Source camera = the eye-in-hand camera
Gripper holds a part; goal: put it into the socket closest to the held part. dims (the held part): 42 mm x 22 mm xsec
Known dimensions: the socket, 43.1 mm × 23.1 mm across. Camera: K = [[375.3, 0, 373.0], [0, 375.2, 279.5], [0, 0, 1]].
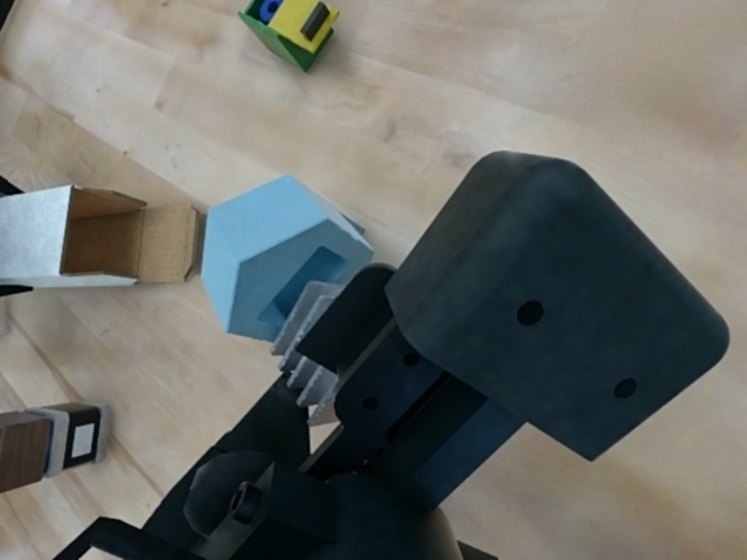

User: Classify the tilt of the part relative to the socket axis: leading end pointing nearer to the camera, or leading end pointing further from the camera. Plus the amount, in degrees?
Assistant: 3° further
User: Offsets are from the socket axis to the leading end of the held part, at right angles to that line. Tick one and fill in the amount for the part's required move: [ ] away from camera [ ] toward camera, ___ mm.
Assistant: Toward camera, 14.0 mm
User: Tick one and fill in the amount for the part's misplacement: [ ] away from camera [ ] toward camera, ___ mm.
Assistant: Away from camera, 14.0 mm
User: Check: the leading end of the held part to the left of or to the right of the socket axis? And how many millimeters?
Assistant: 6.2 mm left
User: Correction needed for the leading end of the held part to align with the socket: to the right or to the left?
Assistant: right
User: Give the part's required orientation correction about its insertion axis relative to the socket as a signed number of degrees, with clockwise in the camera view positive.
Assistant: 14°
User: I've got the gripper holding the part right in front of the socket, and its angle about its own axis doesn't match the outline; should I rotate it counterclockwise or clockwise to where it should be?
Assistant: Rotate it 14° clockwise.
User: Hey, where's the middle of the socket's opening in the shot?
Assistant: [305, 290]
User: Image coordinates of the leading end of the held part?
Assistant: [307, 318]
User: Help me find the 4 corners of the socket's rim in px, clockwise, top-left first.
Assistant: [321, 244], [352, 263], [291, 329], [254, 319]
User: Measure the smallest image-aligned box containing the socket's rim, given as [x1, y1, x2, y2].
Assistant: [254, 244, 352, 329]
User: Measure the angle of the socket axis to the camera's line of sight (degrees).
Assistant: 51
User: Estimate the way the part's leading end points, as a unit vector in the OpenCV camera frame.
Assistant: [-0.54, -0.59, 0.59]
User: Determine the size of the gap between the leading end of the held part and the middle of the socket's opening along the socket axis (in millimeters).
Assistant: 3.5
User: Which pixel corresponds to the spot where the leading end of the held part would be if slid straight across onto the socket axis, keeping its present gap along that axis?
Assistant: [308, 295]
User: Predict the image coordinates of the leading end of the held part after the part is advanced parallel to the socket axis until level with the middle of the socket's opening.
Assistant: [304, 313]
